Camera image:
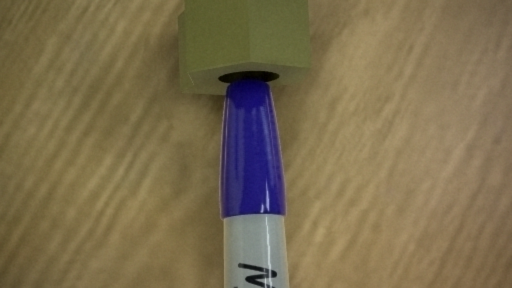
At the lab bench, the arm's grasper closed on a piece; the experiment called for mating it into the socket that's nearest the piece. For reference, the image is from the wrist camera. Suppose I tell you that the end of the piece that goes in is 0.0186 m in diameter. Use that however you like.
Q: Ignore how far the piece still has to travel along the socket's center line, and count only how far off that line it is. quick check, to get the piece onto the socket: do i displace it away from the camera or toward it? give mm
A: toward the camera, 4 mm

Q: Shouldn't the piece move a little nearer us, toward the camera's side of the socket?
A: Yes

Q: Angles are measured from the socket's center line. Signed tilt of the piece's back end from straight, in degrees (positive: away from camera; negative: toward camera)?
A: -12.1°

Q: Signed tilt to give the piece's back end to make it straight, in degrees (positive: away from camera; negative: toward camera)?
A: +12.1°

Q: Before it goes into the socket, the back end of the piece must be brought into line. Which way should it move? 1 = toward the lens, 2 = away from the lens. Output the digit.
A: 2
